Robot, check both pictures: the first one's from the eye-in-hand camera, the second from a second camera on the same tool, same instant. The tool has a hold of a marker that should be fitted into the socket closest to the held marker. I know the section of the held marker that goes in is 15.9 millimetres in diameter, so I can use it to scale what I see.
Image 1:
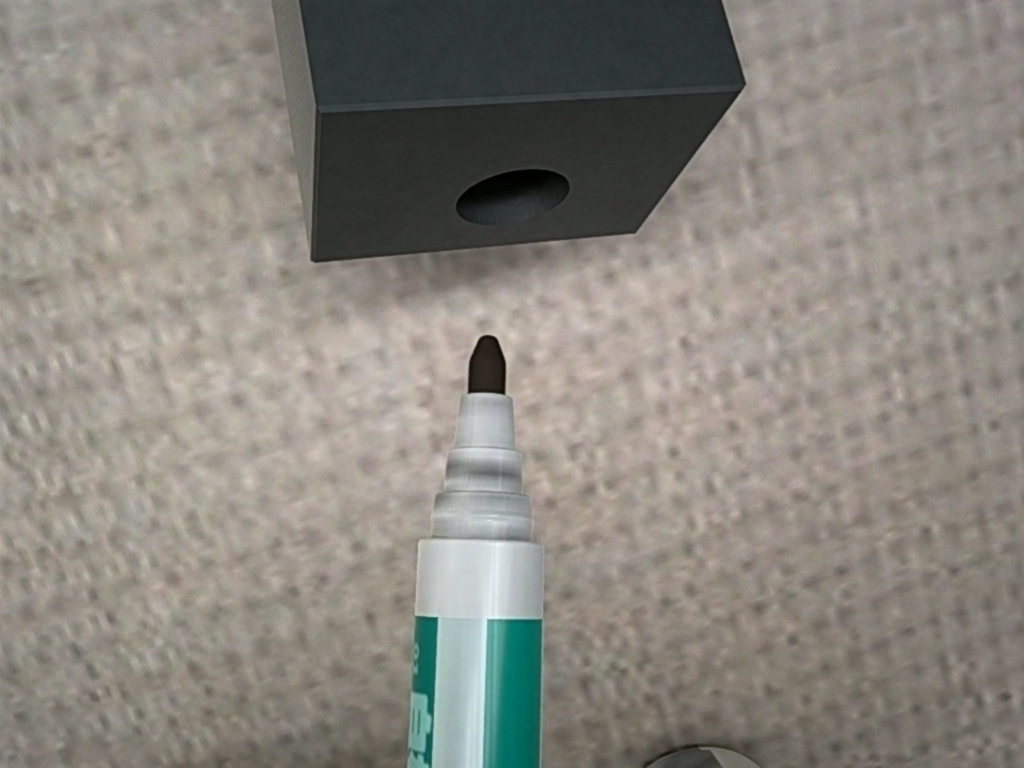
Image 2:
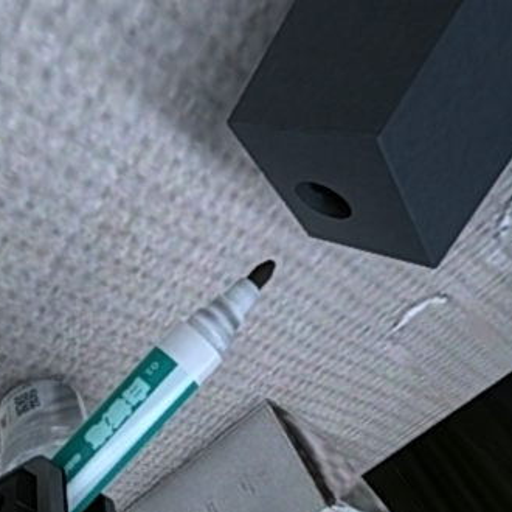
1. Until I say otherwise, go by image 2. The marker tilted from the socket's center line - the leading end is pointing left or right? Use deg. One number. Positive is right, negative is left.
+12
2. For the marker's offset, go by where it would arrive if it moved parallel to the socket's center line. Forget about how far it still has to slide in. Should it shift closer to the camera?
No
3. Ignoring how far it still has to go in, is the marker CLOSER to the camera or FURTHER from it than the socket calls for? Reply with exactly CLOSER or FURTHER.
CLOSER
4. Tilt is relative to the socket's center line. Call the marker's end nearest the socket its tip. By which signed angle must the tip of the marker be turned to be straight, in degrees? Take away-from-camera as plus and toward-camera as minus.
-6°
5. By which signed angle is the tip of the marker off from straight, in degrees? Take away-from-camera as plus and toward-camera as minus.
+6°
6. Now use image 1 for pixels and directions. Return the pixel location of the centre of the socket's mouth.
[513, 198]
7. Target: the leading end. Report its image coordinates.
[488, 336]
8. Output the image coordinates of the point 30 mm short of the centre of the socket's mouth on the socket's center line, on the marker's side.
[555, 399]
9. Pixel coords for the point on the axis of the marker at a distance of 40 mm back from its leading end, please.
[477, 652]
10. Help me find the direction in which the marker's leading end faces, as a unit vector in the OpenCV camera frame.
[0.03, -0.98, 0.21]
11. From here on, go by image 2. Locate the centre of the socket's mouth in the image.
[322, 200]
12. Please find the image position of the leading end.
[273, 261]
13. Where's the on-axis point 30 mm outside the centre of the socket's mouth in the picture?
[259, 303]
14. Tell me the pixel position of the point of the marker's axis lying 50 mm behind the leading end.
[139, 406]
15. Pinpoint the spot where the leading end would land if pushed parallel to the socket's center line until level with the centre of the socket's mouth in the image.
[321, 183]
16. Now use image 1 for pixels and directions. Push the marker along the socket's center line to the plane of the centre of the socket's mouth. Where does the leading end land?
[459, 191]
